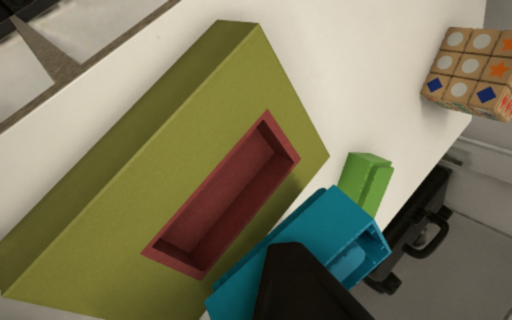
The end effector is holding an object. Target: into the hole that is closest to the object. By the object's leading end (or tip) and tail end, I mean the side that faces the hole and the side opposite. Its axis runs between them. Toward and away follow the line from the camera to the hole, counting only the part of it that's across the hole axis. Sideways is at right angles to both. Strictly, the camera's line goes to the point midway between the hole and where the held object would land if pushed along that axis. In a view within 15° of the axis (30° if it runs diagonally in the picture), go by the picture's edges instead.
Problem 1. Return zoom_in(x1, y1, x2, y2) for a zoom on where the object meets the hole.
zoom_in(70, 20, 370, 320)
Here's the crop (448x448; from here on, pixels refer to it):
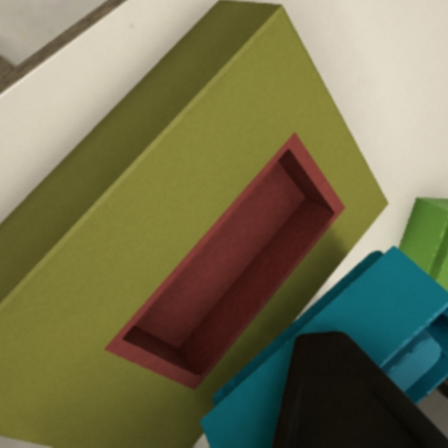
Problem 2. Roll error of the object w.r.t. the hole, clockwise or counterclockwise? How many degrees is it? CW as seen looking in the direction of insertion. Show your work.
Across its leading end, its midline runs from (234, 411) to (393, 268)
Matched to the hole, that would run from (234, 411) to (393, 269)
So it's rolled about 1° counterclockwise
=> 1 degree counterclockwise
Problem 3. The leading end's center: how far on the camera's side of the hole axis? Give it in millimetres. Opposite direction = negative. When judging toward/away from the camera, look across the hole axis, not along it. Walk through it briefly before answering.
Leading end at (314, 340), hole at (242, 268)
Gap along the axis ≈ 22.6 mm
Pushed straight in, it lands at (265, 297)
Its miss has a component of 36.8 px farther from the camera
Scale that way ≈ 2.25 px/mm
Offset = 36.8 / 2.25 = 16.4 mm
=> -16.4
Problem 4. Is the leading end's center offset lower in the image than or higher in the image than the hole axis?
Lower
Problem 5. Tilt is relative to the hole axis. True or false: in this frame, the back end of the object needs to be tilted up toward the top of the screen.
True
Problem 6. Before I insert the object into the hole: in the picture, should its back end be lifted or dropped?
Lifted
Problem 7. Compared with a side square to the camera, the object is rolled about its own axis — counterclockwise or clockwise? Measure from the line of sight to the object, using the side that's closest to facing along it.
Counterclockwise
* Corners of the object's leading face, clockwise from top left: (206, 399), (377, 245), (407, 289), (259, 422)
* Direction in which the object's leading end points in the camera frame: [-0.46, -0.51, 0.73]
